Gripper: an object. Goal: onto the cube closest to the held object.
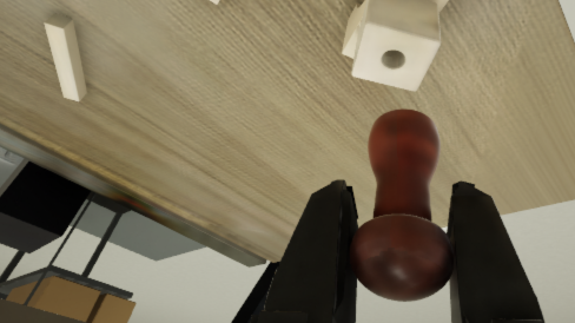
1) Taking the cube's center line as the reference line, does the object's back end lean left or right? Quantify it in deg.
Left, 0.3°

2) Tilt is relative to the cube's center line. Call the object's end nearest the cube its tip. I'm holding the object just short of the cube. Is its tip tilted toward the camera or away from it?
Away from the camera.

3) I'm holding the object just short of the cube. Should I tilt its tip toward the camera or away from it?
Toward the camera.

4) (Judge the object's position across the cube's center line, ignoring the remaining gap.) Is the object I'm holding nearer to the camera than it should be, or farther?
It's farther than it should be.

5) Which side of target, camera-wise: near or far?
Far.

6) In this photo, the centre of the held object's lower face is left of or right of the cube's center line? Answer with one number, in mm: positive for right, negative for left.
5.1

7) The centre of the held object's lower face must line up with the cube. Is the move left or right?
Left

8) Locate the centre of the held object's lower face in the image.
(404, 132)

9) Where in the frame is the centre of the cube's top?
(393, 60)

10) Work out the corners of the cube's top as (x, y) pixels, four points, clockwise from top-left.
(365, 22), (442, 43), (416, 93), (349, 76)

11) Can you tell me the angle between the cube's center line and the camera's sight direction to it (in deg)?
40.2°

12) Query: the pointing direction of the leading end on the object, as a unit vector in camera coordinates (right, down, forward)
[0.10, -0.66, 0.75]

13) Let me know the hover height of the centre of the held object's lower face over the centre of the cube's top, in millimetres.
33.1 mm

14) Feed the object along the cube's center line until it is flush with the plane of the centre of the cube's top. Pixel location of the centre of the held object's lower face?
(405, 71)

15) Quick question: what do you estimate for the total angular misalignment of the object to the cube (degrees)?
6.5°
